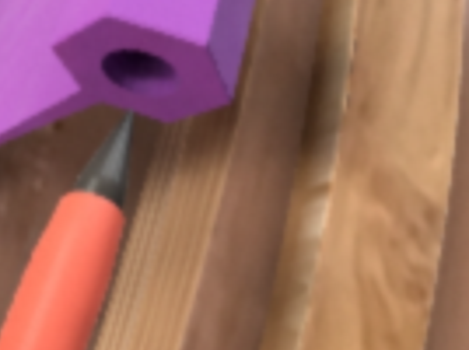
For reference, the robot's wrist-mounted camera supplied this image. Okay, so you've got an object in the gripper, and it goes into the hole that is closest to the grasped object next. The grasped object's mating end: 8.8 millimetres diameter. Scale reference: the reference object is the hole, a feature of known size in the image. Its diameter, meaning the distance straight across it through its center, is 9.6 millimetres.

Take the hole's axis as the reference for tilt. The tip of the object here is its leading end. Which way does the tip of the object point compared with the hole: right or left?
Right
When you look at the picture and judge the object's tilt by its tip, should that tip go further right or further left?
The tip should go further left.
